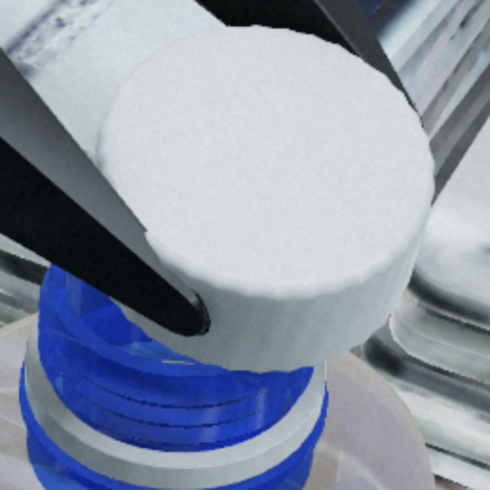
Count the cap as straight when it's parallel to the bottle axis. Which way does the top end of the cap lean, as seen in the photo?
Right
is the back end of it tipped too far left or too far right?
right
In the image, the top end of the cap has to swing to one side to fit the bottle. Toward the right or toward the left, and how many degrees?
Toward the left, 4°
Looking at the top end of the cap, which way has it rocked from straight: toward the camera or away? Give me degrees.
Toward the camera, 13°
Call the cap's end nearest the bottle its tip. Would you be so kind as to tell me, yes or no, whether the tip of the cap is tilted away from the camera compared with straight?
Yes
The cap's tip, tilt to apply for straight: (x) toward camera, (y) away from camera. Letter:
x
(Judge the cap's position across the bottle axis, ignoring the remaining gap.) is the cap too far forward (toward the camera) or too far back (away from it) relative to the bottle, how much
too far back, 2 mm
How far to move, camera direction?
2 mm toward the camera.
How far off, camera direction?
2 mm too far from the camera.
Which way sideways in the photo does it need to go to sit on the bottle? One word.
left
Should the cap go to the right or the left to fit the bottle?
It should go to the left.
